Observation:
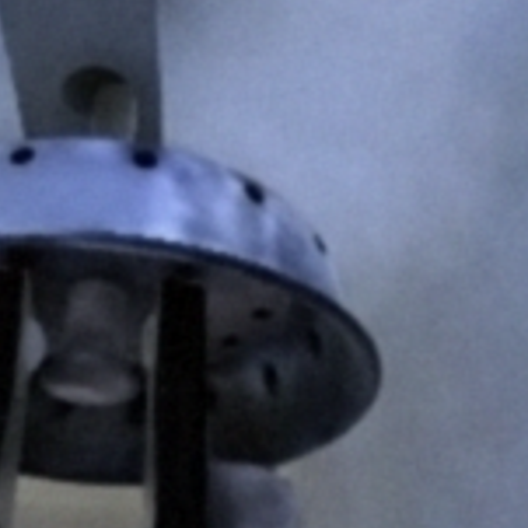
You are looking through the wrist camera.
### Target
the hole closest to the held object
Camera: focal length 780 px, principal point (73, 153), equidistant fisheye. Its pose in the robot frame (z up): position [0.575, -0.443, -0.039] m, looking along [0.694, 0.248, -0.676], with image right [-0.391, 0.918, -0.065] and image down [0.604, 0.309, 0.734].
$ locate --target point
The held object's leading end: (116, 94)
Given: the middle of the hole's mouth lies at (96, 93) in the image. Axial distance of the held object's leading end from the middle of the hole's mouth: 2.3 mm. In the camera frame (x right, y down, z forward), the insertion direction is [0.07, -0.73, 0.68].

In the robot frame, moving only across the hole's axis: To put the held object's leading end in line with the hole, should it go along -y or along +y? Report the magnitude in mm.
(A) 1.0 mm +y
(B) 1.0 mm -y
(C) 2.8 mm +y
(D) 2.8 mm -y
D
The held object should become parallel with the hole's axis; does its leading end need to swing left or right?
Left
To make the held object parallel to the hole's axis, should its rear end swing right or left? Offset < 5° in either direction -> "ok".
ok
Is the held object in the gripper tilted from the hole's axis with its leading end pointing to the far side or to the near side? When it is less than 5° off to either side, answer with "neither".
neither
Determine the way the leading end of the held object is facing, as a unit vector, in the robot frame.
[-0.03, 0.02, -1.00]
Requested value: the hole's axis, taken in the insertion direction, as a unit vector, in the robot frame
[0.00, 0.00, -1.00]
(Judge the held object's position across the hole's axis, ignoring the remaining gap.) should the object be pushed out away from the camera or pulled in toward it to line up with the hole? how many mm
pushed out away from the camera, 2.0 mm
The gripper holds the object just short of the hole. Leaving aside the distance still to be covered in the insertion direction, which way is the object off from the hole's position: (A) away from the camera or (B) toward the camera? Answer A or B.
B
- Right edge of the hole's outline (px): (131, 95)
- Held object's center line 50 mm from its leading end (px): (94, 330)
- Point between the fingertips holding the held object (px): (94, 308)
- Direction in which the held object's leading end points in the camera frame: [0.10, -0.75, 0.66]
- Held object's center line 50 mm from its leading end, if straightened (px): (105, 327)
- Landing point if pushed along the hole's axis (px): (116, 86)
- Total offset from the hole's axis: 4.3 mm
